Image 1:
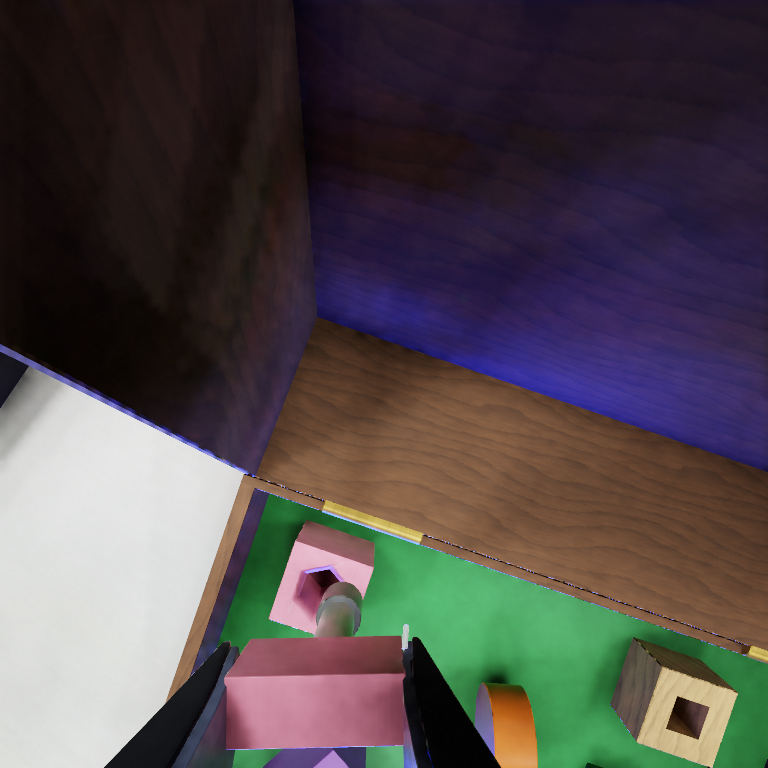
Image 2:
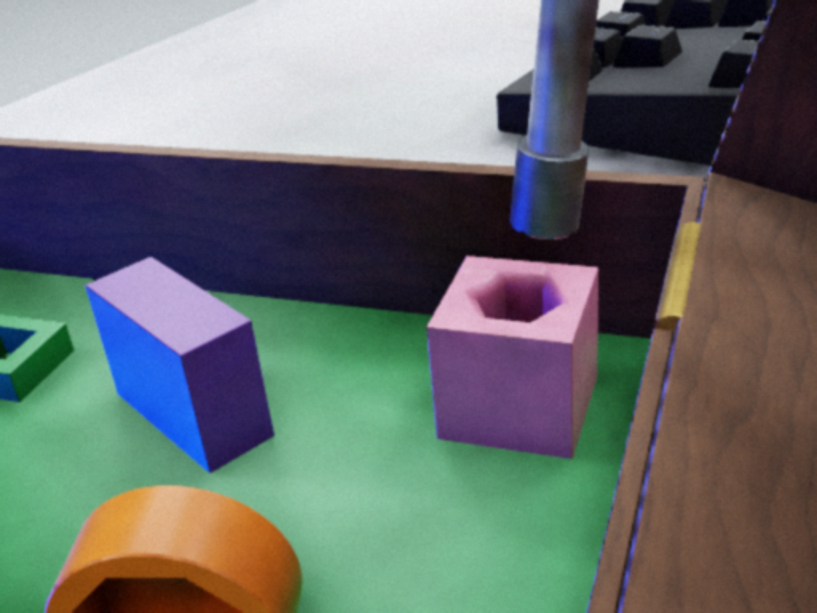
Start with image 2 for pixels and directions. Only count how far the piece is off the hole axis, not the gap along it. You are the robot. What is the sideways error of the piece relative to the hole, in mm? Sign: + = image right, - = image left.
+5.4 mm
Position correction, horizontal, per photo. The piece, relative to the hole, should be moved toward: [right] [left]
Left
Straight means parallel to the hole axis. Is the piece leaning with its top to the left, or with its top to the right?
Top to the right
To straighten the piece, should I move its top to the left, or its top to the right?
Top to the left
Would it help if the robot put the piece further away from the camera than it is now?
Yes
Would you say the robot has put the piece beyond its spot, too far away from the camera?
No
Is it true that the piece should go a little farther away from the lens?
Yes
